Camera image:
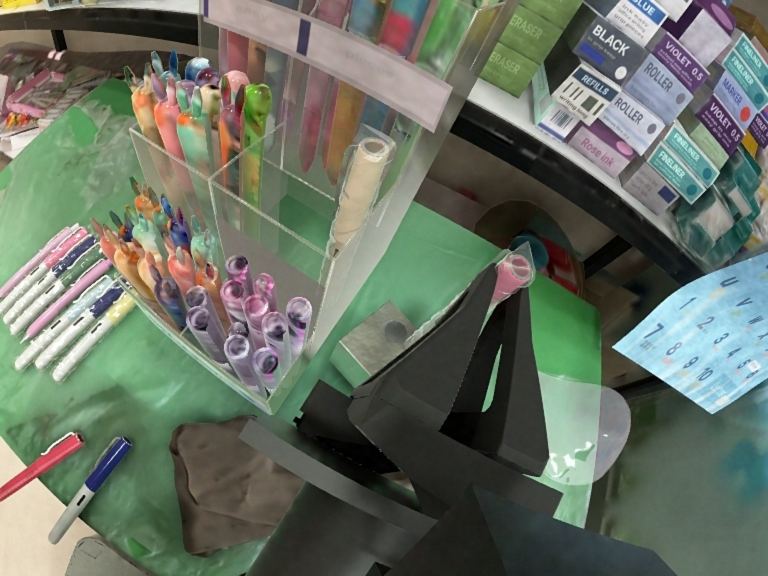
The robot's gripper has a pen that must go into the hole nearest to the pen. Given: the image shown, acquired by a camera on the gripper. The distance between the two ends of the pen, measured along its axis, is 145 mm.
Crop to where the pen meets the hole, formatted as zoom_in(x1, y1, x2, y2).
zoom_in(380, 300, 480, 400)
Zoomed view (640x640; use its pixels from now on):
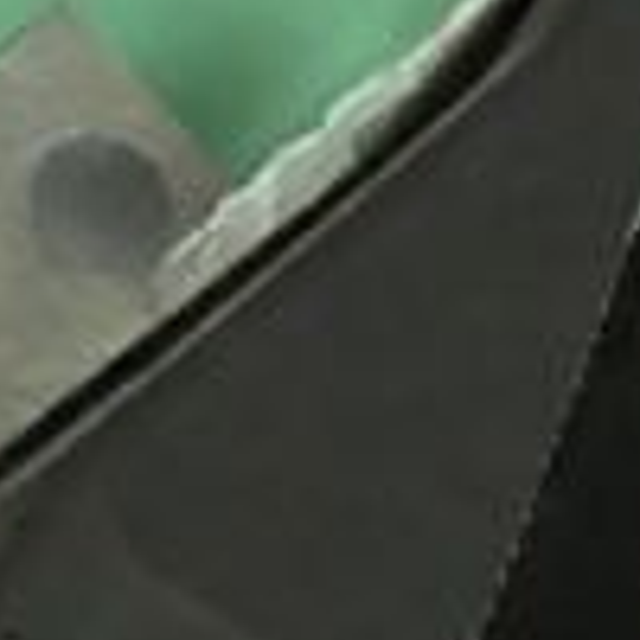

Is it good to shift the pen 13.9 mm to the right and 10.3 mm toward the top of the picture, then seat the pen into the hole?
Not yet. That move goes the wrong way. Tilt the pen's upper end 2.7° to the right and 4.4° toward the top of the picture, pivoting on its lower end. Move the pen 13.9 mm to the left and 10.3 mm toward the top of the picture. Then guide it straight in.

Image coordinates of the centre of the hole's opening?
[101, 205]

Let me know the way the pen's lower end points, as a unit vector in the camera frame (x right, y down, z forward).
[-0.22, 0.37, 0.90]

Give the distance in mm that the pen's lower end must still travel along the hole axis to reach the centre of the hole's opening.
1.6 mm

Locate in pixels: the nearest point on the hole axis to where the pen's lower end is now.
[105, 200]

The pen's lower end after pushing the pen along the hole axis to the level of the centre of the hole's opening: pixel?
[216, 298]
